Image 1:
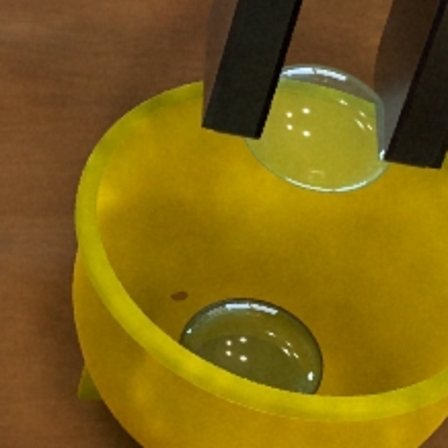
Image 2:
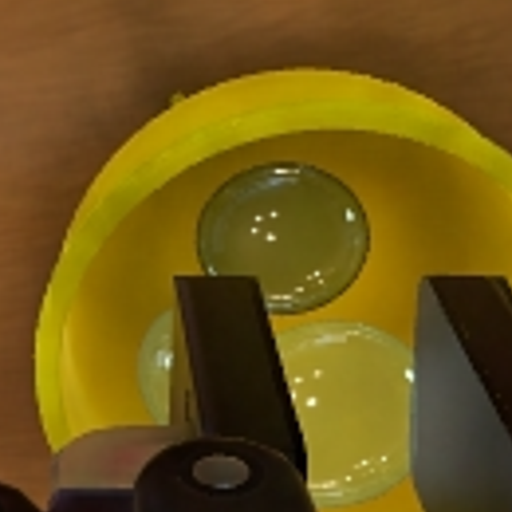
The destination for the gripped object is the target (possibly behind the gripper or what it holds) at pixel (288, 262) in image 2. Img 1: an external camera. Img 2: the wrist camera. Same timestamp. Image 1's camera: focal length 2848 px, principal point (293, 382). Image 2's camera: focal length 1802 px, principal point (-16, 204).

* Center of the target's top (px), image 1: (260, 330)
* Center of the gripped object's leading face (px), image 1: (313, 142)
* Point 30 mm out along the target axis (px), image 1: (312, 181)
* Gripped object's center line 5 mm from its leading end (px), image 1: (323, 116)
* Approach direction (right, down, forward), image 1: [-0.23, 0.63, 0.74]
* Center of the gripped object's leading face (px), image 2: (324, 401)
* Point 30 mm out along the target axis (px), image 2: (327, 389)
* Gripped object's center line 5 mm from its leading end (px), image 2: (332, 429)
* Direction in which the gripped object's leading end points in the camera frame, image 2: [0.01, -0.44, 0.90]
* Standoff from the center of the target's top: 35 mm
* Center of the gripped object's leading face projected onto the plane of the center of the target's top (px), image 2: (279, 248)
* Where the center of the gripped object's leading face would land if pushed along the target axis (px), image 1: (252, 319)
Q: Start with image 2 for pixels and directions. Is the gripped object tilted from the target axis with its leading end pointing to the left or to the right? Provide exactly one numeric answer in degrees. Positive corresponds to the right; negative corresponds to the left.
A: 0
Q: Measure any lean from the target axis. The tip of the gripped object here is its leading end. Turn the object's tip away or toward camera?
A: away
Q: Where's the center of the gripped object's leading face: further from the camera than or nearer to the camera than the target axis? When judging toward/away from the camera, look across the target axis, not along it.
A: Nearer
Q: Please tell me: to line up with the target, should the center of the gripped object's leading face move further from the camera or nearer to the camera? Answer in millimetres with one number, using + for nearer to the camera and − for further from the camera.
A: -2
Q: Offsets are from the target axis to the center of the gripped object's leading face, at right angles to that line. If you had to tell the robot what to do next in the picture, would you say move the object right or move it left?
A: I'd say move it right.
